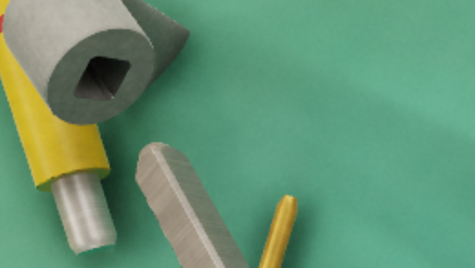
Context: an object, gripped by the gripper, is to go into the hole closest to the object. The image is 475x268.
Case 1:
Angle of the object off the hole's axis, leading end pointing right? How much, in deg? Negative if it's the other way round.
5.2

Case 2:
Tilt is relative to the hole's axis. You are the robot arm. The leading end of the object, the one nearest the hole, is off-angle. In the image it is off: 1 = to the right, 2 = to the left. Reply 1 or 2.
1

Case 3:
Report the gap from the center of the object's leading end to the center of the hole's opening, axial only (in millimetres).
23 mm

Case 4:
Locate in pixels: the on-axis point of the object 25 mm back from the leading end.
[202, 243]

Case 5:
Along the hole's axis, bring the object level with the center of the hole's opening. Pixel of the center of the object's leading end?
[98, 75]

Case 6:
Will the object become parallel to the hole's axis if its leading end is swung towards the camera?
yes

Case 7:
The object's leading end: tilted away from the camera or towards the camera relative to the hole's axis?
away

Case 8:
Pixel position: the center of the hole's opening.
[102, 79]

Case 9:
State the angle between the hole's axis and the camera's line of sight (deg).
51.9°

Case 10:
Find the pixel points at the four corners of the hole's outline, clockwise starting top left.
[92, 55], [133, 61], [111, 101], [71, 97]

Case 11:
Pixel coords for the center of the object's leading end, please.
[152, 152]

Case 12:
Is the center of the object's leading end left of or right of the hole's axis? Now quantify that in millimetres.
0 mm

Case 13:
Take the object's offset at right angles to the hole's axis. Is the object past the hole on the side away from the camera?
No

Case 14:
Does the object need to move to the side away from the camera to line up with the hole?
Yes
